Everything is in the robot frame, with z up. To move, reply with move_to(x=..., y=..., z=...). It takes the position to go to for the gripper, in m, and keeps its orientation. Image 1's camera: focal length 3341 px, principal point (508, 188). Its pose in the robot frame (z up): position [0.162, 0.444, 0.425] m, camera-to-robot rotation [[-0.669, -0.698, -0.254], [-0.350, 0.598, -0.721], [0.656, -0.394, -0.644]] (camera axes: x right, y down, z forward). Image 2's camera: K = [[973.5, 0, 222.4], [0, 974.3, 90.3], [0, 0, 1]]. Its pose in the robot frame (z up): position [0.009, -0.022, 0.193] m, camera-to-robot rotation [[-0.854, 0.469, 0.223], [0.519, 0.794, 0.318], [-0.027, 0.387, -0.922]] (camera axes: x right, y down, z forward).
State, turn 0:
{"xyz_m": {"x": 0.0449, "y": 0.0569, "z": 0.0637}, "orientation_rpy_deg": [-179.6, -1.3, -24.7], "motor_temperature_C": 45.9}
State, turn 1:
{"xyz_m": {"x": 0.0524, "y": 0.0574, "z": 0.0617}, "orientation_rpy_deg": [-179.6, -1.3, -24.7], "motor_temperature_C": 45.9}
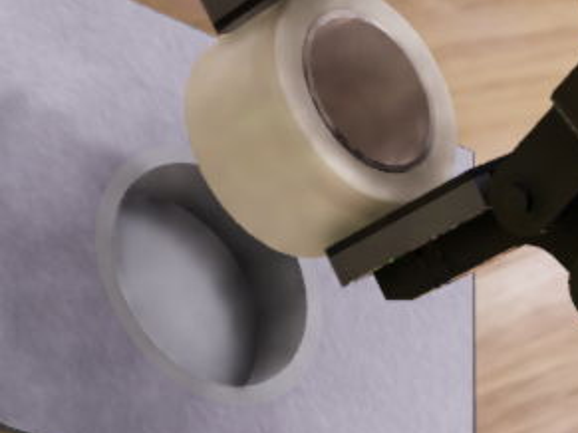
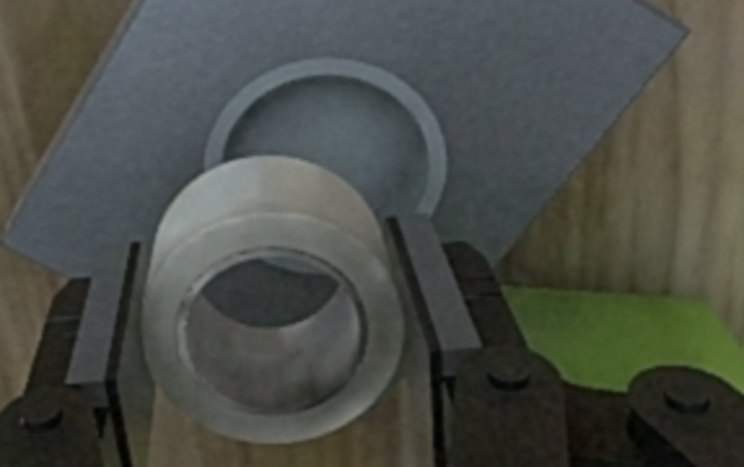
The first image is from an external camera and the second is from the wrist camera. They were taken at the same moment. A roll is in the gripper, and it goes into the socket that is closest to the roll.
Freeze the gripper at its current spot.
move_to(x=0.0524, y=0.0574, z=0.0617)

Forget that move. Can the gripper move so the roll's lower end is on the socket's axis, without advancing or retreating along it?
move_to(x=0.0411, y=0.0608, z=0.0617)

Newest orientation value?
[-179.6, -1.3, -24.7]
